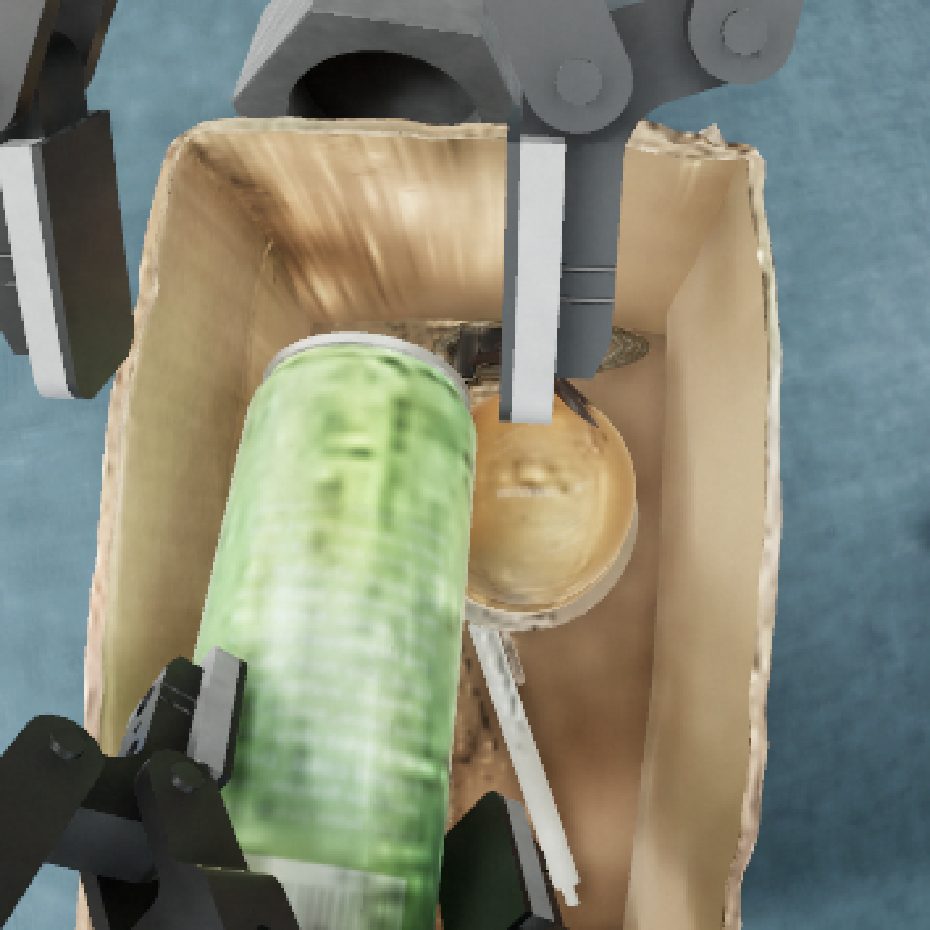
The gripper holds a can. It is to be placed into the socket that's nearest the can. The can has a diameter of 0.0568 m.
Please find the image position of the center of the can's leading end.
[366, 398]
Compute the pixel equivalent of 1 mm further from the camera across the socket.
2.3
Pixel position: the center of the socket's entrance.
[382, 126]
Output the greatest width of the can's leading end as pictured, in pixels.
210 px
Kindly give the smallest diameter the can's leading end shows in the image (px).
118 px
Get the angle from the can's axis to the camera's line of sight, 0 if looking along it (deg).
56°
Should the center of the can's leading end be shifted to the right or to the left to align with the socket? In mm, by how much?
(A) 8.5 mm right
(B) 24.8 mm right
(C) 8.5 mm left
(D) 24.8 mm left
C
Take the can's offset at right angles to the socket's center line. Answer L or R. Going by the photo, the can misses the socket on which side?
R
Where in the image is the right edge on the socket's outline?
[479, 143]
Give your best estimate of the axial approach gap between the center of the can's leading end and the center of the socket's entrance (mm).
92.2 mm
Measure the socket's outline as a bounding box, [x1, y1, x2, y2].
[286, 50, 480, 192]
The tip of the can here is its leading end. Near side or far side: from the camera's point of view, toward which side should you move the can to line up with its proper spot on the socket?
Near side
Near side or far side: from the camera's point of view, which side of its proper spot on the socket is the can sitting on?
Far side
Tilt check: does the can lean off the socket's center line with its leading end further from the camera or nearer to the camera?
Further
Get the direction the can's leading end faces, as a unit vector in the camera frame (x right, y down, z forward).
[0.11, -0.77, 0.62]
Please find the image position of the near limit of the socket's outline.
[394, 52]
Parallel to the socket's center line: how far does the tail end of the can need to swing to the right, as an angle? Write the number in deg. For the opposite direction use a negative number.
-1
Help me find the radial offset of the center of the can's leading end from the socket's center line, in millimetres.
9.6 mm
